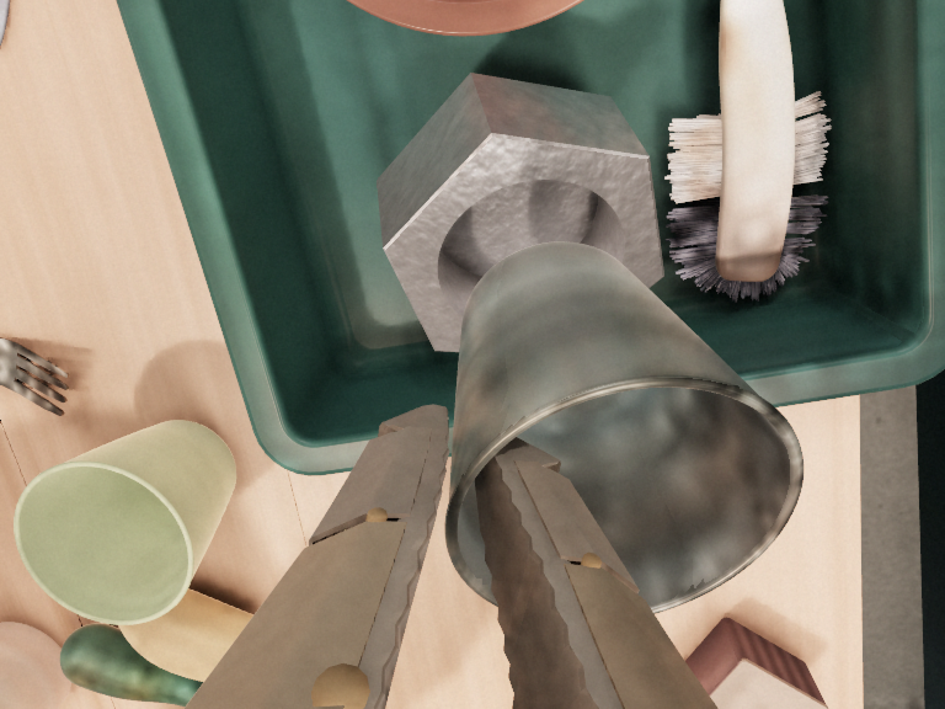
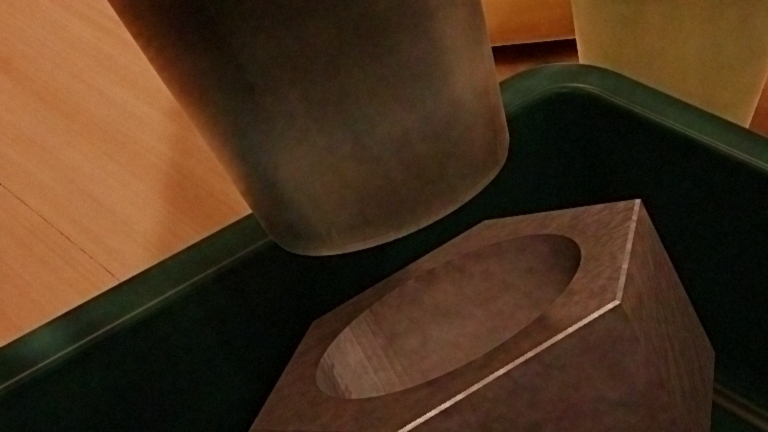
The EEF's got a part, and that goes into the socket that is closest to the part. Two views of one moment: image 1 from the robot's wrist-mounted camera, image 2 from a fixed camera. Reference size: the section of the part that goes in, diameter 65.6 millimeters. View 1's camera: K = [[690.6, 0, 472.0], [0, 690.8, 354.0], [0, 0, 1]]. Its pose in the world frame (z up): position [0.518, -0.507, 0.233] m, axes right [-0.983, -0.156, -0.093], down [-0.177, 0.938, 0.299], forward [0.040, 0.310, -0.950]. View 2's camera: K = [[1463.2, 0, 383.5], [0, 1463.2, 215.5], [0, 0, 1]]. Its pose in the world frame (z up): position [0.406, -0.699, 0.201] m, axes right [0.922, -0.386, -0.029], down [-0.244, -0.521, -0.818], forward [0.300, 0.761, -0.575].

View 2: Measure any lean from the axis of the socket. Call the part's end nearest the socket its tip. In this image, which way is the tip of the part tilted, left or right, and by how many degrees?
Left, 5 degrees
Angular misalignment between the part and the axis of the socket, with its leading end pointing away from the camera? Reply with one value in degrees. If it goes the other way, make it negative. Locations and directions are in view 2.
7
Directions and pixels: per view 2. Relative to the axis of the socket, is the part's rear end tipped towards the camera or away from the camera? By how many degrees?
7 degrees towards
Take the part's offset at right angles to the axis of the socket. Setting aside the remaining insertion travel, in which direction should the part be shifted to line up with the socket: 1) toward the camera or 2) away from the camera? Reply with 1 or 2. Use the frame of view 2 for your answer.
2
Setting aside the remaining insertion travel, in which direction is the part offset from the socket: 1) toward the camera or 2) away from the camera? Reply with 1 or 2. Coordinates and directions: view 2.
1
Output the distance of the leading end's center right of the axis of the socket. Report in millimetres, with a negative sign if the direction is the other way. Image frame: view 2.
2.0
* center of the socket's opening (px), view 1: (532, 264)
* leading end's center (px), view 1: (550, 317)
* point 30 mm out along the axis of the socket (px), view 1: (551, 321)
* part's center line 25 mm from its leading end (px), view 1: (568, 366)
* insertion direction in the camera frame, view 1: [-0.15, -0.70, 0.70]
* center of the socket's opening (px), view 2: (446, 312)
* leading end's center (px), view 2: (391, 191)
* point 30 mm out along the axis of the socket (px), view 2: (384, 198)
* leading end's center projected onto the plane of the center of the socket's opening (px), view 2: (455, 311)
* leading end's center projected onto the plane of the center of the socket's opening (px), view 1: (529, 257)
